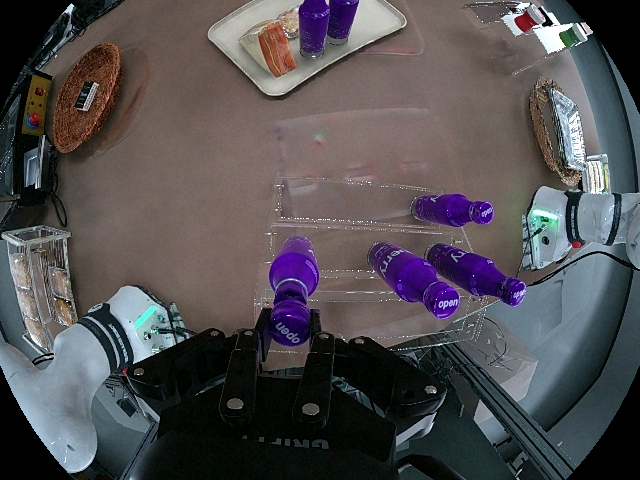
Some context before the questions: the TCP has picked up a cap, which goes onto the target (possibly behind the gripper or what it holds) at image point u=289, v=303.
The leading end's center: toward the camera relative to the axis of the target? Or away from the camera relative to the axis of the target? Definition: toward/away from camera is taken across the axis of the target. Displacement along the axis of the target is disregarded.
Away

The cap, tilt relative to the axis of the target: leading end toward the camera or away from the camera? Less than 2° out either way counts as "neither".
Toward

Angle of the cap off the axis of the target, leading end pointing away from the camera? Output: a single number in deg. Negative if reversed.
-8
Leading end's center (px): (291, 316)
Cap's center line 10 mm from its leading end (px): (290, 325)
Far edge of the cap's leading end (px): (289, 332)
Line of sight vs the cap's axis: 36°
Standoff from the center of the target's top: 6.6 mm
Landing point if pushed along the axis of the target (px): (291, 312)
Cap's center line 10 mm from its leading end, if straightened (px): (290, 323)
